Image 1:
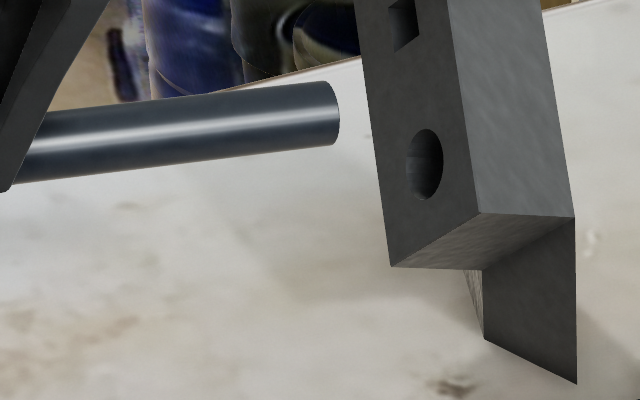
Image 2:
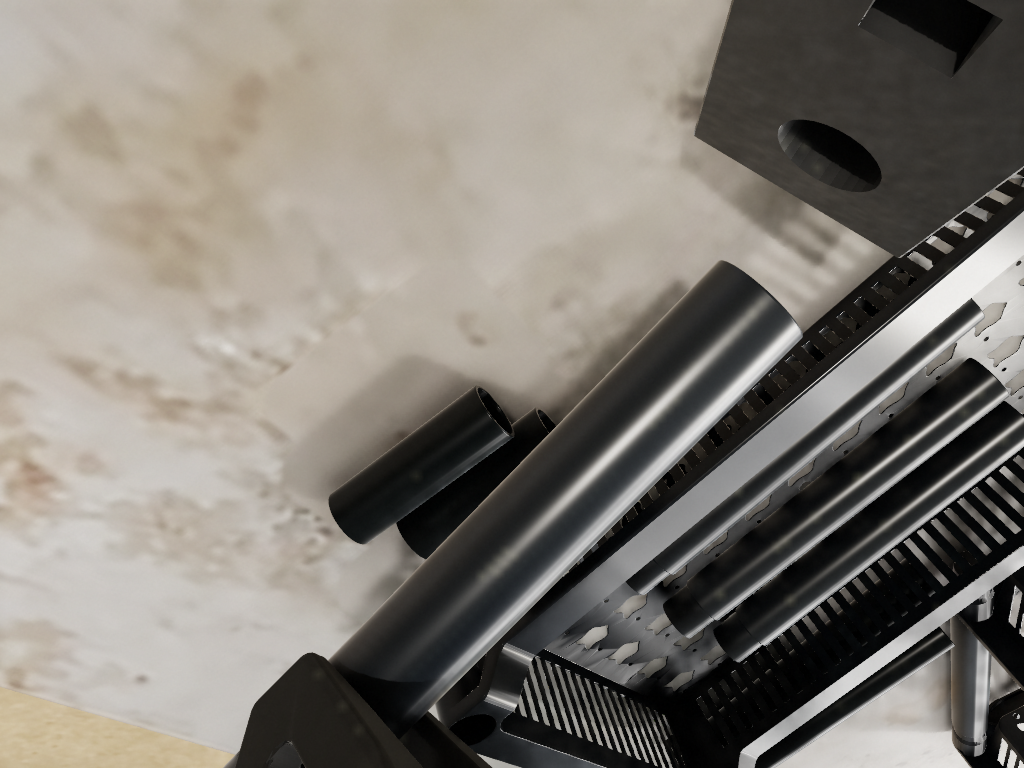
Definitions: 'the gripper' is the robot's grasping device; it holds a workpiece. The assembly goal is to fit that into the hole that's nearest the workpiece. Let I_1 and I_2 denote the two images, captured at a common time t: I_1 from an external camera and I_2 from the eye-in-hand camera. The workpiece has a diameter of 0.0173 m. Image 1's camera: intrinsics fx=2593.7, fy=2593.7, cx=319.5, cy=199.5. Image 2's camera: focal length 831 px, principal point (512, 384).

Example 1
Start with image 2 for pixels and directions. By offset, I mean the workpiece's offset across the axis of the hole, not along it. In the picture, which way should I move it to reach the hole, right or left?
left

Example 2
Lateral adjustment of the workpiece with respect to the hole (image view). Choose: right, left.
Left

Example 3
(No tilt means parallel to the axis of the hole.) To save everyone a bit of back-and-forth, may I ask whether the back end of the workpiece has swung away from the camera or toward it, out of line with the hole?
Away

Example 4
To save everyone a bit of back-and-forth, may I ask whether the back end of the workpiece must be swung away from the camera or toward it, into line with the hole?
Toward

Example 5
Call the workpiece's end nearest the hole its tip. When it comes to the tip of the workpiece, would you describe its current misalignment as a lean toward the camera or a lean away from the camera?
Toward

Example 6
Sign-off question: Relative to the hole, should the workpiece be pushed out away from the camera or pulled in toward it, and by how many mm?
Out away from the camera, 12 mm

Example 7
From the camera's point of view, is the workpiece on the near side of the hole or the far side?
The near side.

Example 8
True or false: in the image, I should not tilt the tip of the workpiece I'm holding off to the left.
False

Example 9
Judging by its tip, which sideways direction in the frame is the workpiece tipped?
Right
